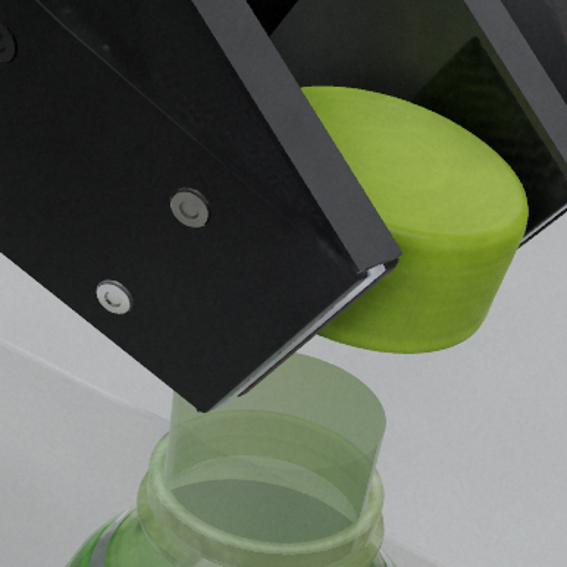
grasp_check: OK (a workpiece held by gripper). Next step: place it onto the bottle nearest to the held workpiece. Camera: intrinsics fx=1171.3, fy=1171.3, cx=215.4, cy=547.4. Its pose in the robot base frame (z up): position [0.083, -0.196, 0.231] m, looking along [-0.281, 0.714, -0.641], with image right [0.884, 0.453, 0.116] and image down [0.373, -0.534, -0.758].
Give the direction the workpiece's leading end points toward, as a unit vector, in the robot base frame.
[-0.16, 0.04, -0.99]
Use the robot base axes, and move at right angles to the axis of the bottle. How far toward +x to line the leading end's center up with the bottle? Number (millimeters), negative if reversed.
-5.8
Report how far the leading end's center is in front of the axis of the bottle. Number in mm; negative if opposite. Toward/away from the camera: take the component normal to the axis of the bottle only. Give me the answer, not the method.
3.5
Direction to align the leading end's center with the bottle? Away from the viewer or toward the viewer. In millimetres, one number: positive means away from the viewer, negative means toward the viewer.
3.5
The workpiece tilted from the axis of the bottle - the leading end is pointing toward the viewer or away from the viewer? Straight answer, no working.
Away
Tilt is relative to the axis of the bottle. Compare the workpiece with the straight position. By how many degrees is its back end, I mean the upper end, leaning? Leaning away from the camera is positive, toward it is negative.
-5°
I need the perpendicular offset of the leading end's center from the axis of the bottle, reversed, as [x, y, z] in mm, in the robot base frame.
[-5.8, 1.8, 0.0]
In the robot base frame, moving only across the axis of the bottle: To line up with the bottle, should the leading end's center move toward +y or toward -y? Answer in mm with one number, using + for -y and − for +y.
-1.8
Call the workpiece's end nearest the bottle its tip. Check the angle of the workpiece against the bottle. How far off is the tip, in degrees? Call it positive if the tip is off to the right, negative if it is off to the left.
-8°
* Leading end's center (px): (352, 261)
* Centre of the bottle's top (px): (279, 405)
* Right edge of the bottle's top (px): (387, 425)
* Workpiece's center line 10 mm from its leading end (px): (385, 177)
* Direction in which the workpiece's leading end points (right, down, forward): [-0.24, 0.66, 0.71]
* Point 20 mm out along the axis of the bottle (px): (307, 250)
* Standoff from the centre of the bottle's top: 21.3 mm
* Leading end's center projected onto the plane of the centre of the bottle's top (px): (317, 428)
